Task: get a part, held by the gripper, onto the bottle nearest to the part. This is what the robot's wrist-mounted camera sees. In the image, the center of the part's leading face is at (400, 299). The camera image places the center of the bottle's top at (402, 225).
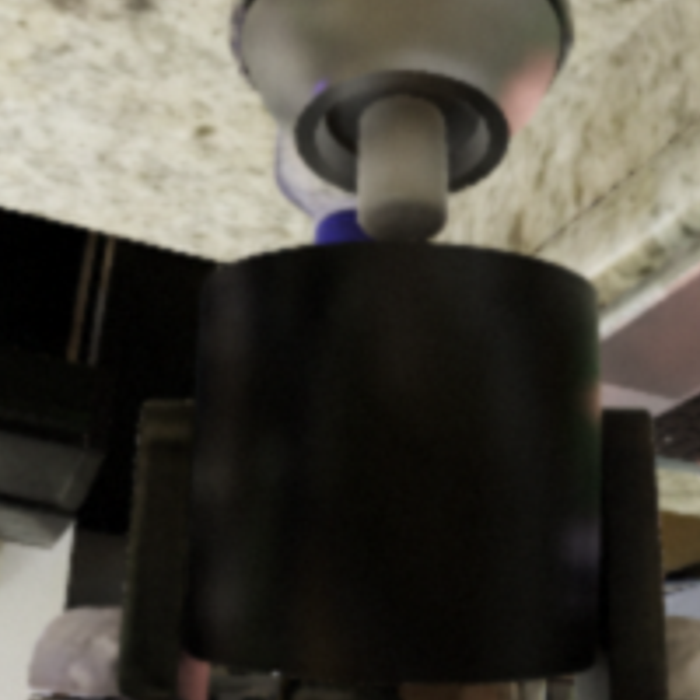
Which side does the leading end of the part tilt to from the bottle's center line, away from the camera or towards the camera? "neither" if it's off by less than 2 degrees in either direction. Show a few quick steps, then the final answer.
If it were straight, the part would be seen about 61° from end-on
It's seen about 76° from end-on
Its back end leans 76 - 61 = 15° away from the camera, so its leading end points towards the camera
Final answer: Towards
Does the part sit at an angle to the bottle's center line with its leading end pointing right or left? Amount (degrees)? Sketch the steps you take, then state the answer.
Leading end at (400, 299)
30 mm back along its center line: (394, 531)
If it were straight, that would be at (398, 522)
The difference has a component of 4.2 px left
At about 8.18 px/mm, that's 4.2 / 8.18 = 0.5 mm
Its back end leans asin(0.5 / 30) = 1° that way, so its leading end points right
Final answer: 1 degree right
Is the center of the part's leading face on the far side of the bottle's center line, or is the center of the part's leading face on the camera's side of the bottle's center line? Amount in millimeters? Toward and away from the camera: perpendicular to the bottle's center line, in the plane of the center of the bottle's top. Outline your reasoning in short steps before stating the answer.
Leading end at (400, 299), bottle at (402, 225)
Gap along the axis ≈ 9.0 mm
Pushed straight on, it lands at (400, 240)
Its miss has a component of 15.3 px away from the camera
Scale that way ≈ 4.01 px/mm
Offset = 15.3 / 4.01 = 3.8 mm
Final answer: 3.8 mm to the far side
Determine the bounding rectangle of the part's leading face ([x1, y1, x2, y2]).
[202, 239, 598, 340]
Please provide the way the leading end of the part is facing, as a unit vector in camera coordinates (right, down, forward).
[0.04, -0.98, 0.20]
